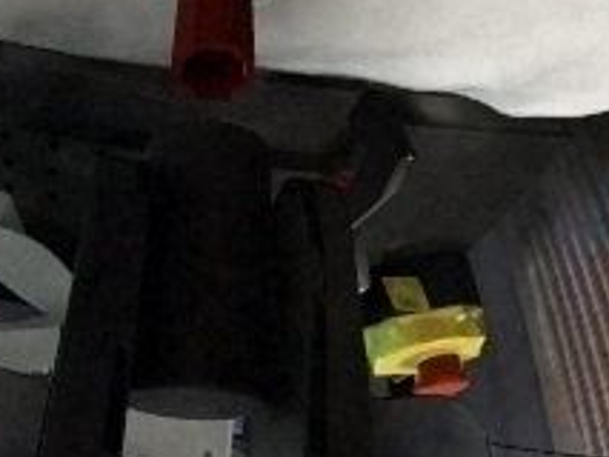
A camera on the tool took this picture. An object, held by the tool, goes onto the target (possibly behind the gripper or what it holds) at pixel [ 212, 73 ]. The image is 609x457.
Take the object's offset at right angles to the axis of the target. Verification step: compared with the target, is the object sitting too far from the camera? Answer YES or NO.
YES
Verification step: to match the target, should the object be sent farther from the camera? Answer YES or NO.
NO
